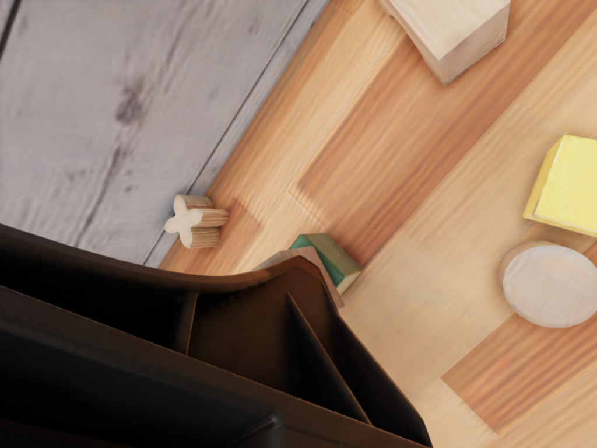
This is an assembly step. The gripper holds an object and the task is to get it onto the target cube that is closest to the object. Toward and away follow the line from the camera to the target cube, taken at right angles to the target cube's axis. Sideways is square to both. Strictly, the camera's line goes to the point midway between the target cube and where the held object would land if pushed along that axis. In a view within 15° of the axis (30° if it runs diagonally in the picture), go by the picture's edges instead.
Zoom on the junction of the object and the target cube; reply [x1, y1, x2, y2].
[220, 170, 400, 350]
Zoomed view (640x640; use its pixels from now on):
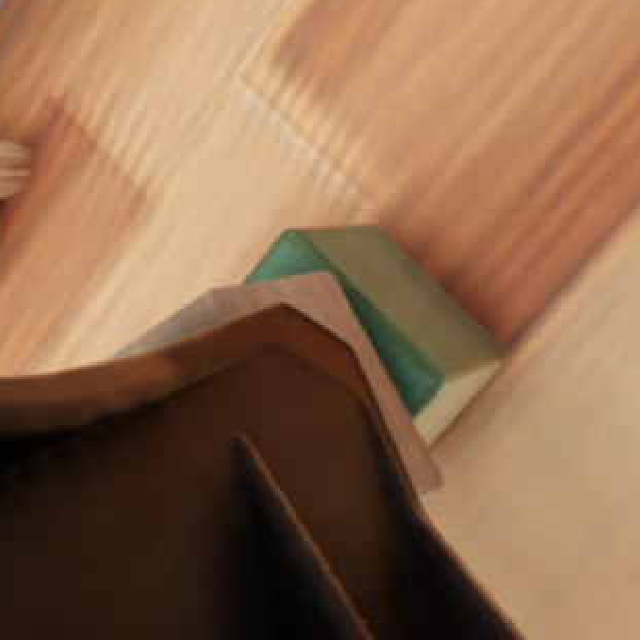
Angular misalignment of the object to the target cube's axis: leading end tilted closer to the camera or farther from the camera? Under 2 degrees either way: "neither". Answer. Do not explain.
neither
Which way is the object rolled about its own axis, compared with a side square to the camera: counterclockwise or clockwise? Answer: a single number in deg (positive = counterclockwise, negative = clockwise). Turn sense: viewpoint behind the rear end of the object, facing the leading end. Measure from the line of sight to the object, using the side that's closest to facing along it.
7.9
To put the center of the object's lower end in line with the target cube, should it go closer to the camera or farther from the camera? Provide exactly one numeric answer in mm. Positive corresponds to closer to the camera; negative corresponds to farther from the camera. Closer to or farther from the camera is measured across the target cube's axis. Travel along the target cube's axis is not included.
-0.5
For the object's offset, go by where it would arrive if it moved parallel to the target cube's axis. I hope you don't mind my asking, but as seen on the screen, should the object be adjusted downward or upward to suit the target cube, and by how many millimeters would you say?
Upward, 5.9 mm
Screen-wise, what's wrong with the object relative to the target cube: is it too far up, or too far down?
It's too far down on the screen.
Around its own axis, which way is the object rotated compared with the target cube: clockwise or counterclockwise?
clockwise
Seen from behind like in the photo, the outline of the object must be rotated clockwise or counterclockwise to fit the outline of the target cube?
counterclockwise
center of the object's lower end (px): (297, 428)
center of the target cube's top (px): (297, 378)
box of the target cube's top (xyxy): [165, 222, 446, 535]
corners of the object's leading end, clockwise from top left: (162, 378), (331, 269), (448, 483), (263, 581)
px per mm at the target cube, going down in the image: 7.7
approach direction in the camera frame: [0.46, -0.01, 0.89]
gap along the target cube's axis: 5.6 mm
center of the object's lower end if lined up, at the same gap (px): (278, 384)
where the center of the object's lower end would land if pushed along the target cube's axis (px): (316, 420)
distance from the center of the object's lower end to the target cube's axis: 5.9 mm
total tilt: 1.1 degrees
